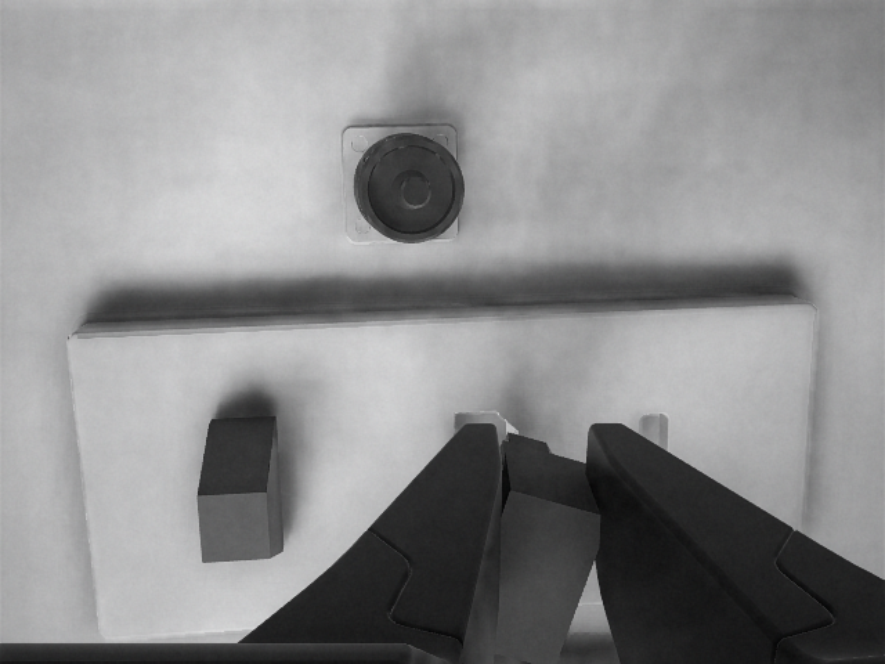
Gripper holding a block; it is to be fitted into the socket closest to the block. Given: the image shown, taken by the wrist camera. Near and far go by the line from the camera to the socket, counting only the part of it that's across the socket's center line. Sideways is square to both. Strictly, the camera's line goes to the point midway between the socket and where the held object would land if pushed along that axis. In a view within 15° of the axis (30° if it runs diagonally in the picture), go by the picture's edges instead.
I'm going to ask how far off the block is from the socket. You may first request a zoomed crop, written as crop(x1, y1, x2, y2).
crop(330, 300, 660, 630)
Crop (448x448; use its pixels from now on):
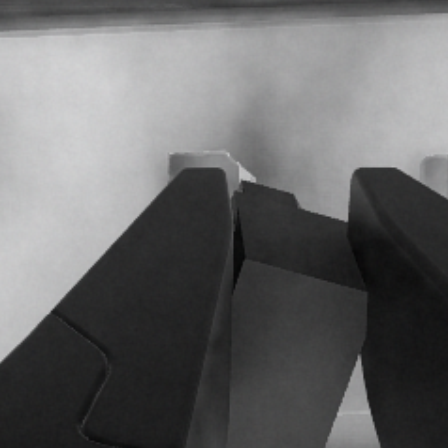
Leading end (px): (253, 257)
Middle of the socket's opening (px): (210, 227)
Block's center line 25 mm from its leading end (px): (274, 377)
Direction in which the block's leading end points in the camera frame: [0.01, -0.24, 0.97]
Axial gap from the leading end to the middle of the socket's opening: 10.2 mm
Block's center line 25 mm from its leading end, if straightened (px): (305, 365)
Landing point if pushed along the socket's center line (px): (237, 224)
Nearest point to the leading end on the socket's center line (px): (224, 260)
